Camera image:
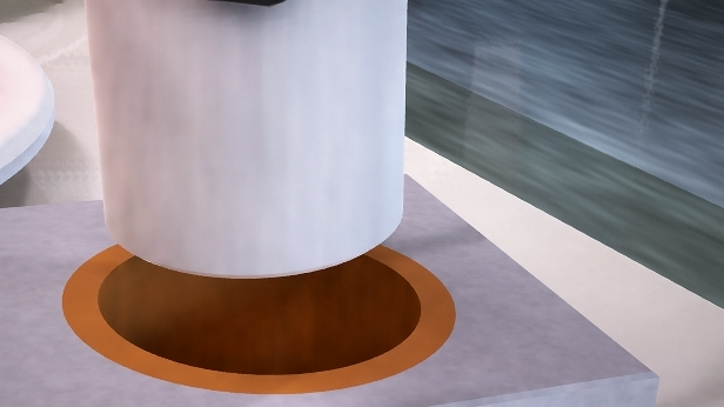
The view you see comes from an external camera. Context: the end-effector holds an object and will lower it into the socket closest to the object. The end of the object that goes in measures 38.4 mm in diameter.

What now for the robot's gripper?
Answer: Tilt the object's tail end 4° to the right and 2° further from the camera, pivoting on its bottom. Then push it straight in.
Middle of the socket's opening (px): (260, 296)
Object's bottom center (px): (254, 216)
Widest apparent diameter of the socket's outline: 322 px
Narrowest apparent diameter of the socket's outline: 140 px
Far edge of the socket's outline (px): (262, 234)
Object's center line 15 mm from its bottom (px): (250, 106)
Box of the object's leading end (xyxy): [105, 161, 402, 283]
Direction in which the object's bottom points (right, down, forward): [0.01, 0.90, 0.44]
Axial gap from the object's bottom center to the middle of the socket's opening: 11 mm
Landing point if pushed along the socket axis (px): (251, 292)
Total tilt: 4°
